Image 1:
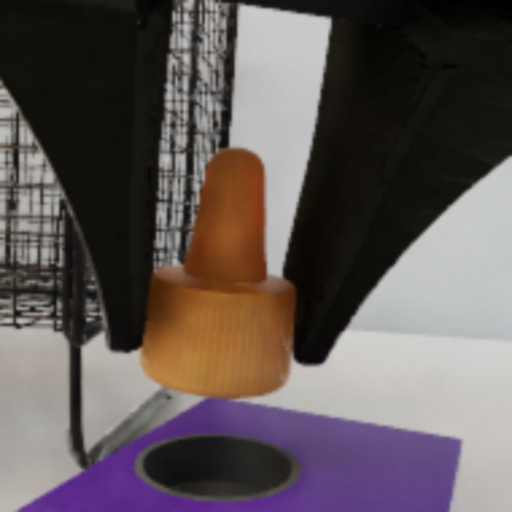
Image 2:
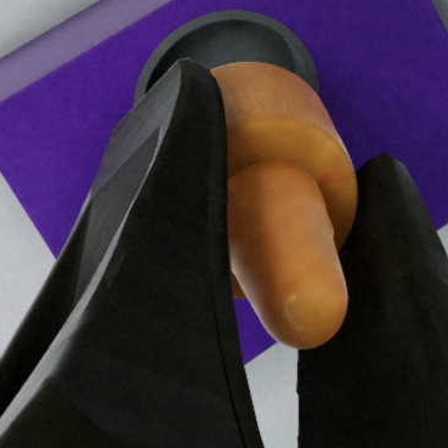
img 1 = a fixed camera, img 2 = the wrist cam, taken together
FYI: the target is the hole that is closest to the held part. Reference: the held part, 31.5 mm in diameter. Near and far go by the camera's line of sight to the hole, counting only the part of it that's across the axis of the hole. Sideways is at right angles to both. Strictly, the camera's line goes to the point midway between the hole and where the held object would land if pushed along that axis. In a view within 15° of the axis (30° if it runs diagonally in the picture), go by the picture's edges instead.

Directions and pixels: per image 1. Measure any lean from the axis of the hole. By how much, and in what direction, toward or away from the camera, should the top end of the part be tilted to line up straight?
5° away from the camera

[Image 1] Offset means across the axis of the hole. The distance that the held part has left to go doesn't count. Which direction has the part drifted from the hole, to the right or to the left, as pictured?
It has drifted to the left.

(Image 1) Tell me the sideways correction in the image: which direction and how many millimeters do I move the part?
Right, 2 mm

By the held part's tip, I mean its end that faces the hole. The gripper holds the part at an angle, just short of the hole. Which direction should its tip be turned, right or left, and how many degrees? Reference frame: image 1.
Right, 4 degrees

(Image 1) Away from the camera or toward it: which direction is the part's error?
Toward the camera.

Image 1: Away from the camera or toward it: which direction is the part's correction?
Away from the camera.
